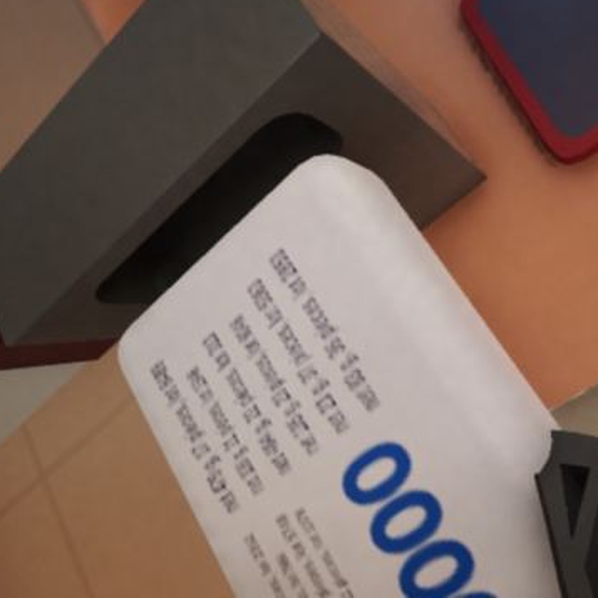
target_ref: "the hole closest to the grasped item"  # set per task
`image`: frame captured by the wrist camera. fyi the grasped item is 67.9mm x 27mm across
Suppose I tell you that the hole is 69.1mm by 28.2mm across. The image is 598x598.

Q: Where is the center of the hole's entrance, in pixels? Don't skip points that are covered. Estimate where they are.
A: (220, 221)
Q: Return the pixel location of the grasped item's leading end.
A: (237, 250)
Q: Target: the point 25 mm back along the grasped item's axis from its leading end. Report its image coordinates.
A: (295, 345)
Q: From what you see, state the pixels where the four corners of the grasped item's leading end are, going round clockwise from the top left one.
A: (113, 333), (311, 144), (359, 168), (183, 328)
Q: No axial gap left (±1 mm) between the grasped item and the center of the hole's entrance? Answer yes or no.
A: No
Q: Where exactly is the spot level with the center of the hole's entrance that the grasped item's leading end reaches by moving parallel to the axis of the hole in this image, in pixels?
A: (212, 205)
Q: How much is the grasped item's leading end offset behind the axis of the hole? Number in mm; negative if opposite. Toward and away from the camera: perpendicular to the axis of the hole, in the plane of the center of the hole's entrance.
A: -7.9
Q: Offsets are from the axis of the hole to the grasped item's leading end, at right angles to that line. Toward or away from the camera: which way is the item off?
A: Toward the camera
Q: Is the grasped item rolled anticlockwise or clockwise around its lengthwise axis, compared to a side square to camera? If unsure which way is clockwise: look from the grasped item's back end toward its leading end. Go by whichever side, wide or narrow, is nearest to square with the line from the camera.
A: Anticlockwise
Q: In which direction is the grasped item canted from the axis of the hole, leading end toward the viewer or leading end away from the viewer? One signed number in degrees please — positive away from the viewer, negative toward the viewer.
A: -1
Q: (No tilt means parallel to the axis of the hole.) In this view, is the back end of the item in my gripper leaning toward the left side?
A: No
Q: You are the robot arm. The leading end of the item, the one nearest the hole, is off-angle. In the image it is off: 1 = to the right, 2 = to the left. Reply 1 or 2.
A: 2
